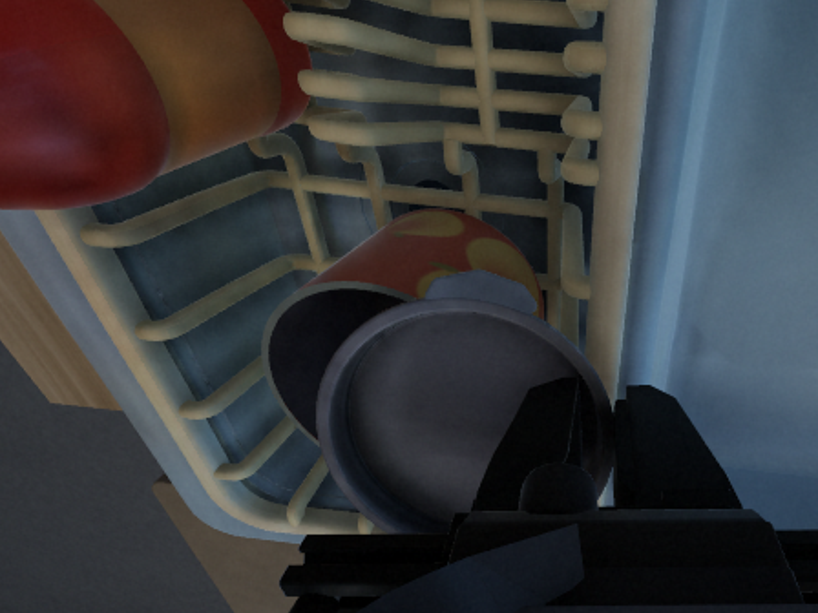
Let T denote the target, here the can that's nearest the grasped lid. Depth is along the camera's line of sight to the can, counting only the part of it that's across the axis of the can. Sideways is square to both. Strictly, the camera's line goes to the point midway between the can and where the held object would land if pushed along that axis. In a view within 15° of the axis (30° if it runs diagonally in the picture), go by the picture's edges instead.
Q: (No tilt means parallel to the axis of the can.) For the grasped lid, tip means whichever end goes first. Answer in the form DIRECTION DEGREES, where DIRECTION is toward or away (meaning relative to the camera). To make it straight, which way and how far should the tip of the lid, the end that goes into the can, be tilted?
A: toward 15

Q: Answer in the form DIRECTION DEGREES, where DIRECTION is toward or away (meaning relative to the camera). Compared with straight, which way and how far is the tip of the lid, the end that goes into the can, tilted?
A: away 15

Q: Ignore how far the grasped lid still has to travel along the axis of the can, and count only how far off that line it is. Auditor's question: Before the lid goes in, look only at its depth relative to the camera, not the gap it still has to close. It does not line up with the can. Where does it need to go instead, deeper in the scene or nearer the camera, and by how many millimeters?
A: Deeper in the scene, 14.7 mm

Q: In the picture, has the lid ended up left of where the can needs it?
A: No

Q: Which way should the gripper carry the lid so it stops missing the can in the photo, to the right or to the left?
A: It should carry it to the left.

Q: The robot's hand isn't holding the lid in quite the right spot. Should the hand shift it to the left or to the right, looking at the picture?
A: It should shift it to the left.
